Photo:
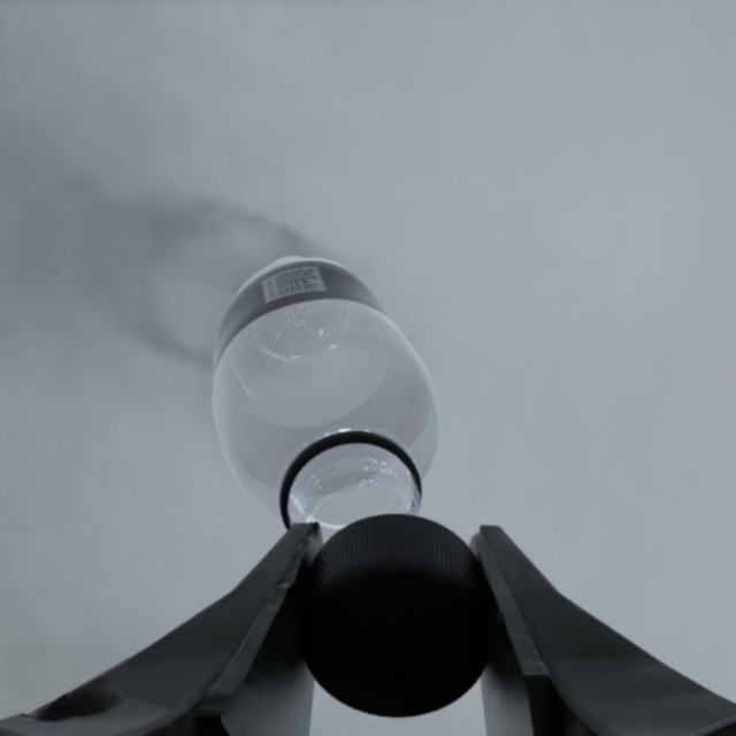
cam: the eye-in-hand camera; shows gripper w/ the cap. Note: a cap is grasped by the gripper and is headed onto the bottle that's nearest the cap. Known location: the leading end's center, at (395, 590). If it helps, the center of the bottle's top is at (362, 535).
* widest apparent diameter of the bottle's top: 126 px
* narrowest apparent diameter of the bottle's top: 106 px
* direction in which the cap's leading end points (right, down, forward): [0.04, -0.35, 0.94]

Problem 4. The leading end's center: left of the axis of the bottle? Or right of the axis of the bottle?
right

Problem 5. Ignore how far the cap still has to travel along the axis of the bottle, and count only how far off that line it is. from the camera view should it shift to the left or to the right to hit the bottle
to the left

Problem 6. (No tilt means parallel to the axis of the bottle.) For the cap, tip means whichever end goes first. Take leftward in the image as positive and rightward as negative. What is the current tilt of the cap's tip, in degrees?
-11°

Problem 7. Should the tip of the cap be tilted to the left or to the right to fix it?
The tip should be tilted to the left.

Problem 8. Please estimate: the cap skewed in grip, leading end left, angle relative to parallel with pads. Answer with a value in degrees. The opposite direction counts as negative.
0

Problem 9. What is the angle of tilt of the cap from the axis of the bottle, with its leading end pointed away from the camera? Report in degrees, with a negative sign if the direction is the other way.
3

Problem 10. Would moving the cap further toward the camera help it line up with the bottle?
No

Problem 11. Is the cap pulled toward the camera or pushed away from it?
pulled
